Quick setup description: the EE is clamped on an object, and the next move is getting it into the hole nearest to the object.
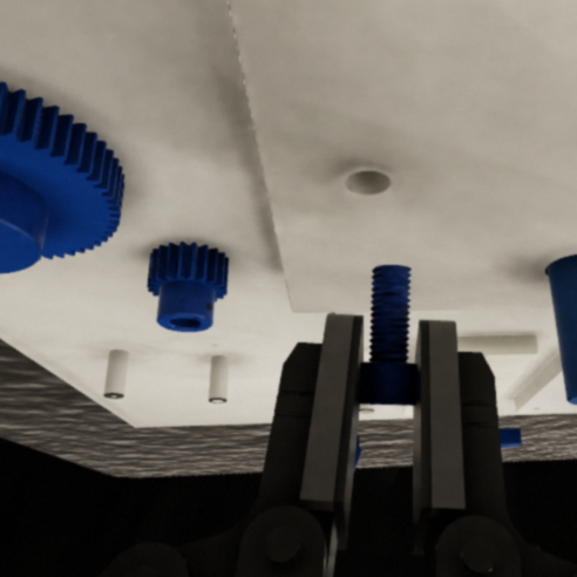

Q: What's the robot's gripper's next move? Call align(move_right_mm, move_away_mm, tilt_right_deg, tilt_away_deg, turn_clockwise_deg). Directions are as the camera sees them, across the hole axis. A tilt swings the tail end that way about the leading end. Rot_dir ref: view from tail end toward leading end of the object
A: align(-4.1, -4.1, 4, -13, 0)
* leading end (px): [391, 268]
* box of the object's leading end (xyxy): [371, 264, 411, 272]
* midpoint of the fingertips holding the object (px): [388, 374]
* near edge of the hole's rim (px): [366, 172]
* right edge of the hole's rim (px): [390, 183]
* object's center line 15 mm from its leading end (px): [389, 344]
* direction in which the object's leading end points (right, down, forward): [0.03, -0.98, 0.17]
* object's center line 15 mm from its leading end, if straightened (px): [395, 340]
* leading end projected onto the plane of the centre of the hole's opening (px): [388, 193]
